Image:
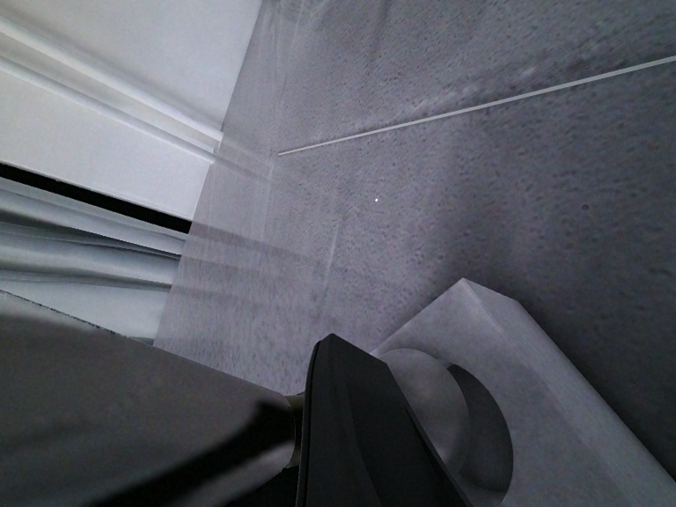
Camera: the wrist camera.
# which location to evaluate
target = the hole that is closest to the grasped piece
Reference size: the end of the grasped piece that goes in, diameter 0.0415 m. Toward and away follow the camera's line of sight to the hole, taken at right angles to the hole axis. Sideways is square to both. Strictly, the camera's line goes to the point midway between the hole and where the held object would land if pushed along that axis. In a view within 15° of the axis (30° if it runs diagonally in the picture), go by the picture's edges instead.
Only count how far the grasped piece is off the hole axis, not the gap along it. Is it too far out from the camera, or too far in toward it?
Too far out from the camera, 7.2 mm.
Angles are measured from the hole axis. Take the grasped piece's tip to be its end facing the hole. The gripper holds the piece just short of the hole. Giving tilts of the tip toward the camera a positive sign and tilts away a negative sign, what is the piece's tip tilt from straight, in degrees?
-5°
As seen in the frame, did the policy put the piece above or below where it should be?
Above
